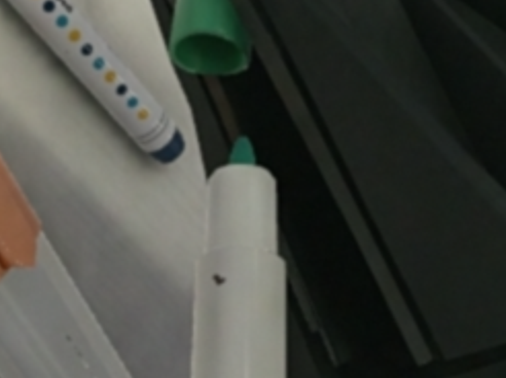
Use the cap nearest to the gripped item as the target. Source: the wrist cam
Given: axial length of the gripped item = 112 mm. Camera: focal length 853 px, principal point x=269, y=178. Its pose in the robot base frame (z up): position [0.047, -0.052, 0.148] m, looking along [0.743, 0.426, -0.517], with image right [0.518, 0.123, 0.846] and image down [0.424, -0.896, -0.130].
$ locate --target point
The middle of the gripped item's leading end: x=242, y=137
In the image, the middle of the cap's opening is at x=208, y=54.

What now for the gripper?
Tilt the gripped item's back end 5 degrees left and 3 degrees towards the camera, pivoting on its leading end. Shift the gripped item 6.3 mm left and 1.5 mm towards the camera. Then slide it straight in.

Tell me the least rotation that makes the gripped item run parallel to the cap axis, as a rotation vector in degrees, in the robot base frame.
[2, 0, -5]

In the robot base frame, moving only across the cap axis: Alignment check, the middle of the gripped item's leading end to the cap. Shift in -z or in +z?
-z

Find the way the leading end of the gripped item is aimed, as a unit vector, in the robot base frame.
[-0.08, 0.99, -0.09]

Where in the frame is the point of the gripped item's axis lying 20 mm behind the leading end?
x=240, y=272

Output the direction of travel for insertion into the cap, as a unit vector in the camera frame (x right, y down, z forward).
[0.08, -0.89, 0.45]

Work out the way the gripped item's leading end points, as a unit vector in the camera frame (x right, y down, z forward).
[0.00, -0.91, 0.41]

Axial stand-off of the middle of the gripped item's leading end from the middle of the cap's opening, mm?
12.3 mm

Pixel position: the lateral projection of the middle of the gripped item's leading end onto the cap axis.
x=198, y=126

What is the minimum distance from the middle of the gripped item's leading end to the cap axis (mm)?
6.5
